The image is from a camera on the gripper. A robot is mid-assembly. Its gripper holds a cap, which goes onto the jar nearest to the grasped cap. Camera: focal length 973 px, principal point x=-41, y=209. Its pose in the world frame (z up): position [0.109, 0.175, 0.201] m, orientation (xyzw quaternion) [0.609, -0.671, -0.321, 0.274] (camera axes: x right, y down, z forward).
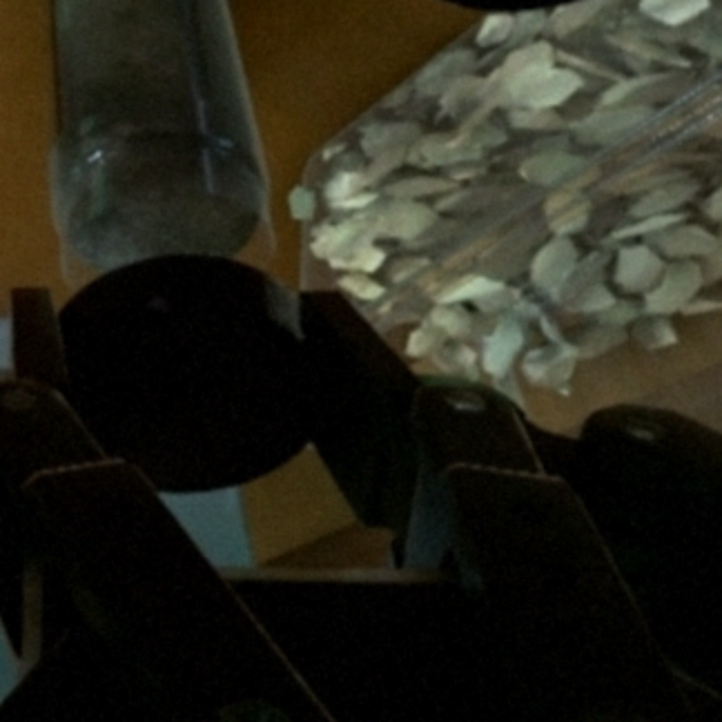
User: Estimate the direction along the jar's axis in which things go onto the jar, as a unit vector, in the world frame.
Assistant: [0.00, 0.00, -1.00]
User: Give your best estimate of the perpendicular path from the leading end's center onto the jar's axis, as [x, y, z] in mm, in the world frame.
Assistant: [-2.1, -0.8, 0.0]
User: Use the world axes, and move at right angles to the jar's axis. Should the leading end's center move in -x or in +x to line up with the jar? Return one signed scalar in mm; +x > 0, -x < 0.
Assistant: -2.1
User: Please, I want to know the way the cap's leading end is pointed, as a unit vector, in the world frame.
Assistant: [-0.22, -0.03, -0.98]
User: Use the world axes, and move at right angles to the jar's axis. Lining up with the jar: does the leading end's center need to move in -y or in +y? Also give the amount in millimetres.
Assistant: 0.8 mm -y
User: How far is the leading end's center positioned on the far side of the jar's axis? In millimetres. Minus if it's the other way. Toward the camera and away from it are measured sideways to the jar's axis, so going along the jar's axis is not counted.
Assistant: -2.1
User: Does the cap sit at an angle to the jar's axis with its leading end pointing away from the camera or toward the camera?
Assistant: away
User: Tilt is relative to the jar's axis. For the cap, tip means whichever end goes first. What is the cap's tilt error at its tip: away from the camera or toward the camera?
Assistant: The tip is off by 13° away from the camera.
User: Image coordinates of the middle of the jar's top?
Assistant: x=161, y=225
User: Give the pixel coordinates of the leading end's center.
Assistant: x=177, y=352
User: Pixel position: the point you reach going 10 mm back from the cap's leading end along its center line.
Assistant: x=183, y=397
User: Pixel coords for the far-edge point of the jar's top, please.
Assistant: x=169, y=281
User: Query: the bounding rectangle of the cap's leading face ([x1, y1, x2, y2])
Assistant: [46, 252, 311, 437]
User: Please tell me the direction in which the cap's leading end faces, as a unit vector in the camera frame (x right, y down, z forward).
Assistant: [0.07, -0.61, 0.79]
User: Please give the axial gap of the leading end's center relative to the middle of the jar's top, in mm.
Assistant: 29.5
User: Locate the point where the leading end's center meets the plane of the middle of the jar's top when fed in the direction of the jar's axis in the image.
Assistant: x=158, y=219
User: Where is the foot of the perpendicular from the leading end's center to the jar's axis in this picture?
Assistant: x=180, y=358
